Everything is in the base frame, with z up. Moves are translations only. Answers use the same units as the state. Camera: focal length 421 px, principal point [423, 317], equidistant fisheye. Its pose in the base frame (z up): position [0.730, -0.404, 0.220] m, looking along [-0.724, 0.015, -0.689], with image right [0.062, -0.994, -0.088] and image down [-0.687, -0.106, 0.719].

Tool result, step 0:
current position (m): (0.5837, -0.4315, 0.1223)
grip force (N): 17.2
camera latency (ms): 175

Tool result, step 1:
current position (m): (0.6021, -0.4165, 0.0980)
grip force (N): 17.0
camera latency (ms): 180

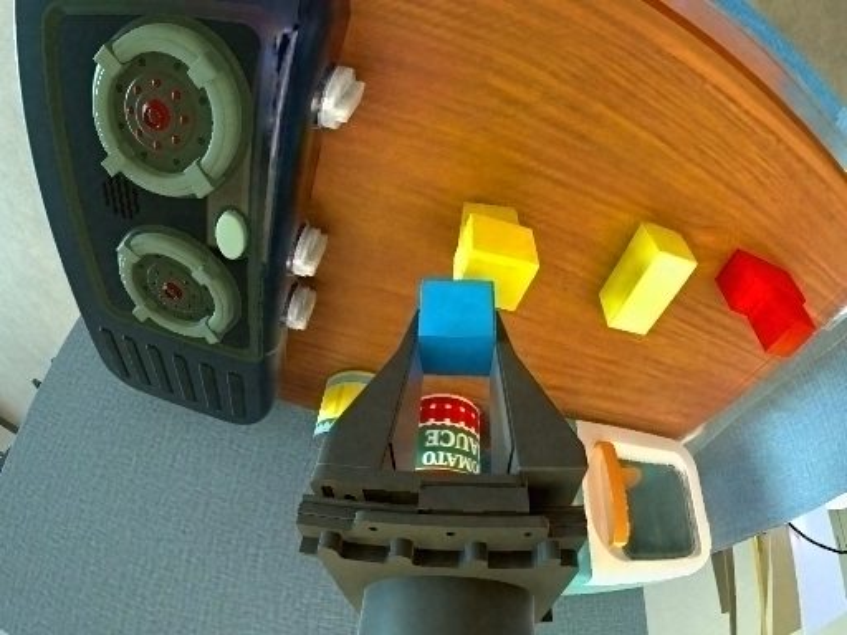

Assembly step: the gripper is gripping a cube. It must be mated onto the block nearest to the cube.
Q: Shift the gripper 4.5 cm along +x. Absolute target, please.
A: (0.6471, -0.4165, 0.0980)
